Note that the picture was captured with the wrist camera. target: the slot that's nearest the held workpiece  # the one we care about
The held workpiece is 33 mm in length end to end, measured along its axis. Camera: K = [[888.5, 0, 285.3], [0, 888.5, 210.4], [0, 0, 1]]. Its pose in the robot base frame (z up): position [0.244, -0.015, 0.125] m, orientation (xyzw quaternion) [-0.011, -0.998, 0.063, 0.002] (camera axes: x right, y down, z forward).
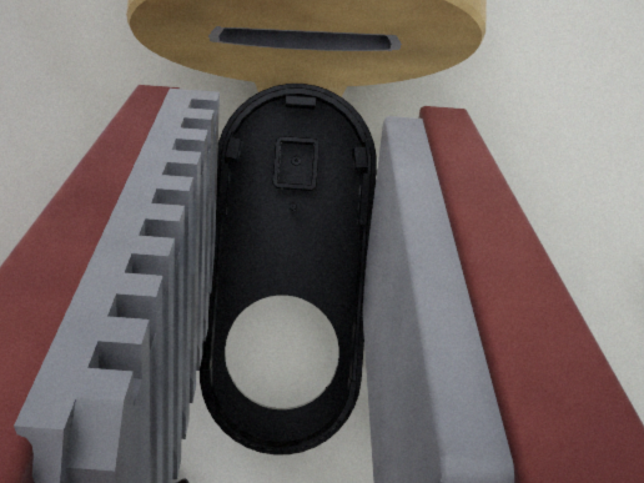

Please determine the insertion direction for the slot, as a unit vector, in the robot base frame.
[-0.07, -1.00, 0.00]

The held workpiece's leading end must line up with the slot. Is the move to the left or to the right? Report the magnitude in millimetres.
right, 0.1 mm

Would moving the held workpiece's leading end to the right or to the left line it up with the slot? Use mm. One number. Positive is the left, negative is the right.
-0.1

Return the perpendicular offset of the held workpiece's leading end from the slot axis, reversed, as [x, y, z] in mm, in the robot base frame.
[-0.1, 0.0, -1.6]

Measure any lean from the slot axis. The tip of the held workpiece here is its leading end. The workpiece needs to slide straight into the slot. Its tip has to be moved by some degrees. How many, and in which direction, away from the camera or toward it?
6 degrees, away from the camera.

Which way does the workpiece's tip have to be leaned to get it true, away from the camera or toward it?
Away

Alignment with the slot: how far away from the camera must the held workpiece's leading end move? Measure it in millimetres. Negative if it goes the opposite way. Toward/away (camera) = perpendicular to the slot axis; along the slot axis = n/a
1.6

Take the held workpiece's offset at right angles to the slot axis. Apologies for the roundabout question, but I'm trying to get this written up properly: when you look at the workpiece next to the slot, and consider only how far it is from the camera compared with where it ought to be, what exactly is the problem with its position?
It's too close to the camera

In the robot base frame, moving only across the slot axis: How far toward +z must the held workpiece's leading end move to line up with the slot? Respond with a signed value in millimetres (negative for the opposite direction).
-1.6

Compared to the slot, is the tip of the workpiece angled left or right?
Right.

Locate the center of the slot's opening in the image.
(304, 40)

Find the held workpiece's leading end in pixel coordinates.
(302, 83)

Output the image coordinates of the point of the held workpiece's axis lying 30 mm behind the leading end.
(276, 423)

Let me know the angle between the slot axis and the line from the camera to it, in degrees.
72 degrees

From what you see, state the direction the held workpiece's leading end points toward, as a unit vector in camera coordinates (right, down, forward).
[0.08, -1.00, 0.02]

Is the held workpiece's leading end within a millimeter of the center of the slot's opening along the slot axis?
no

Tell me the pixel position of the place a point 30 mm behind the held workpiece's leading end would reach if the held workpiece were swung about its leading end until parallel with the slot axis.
(286, 430)

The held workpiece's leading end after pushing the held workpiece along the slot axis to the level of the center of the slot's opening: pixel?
(304, 34)
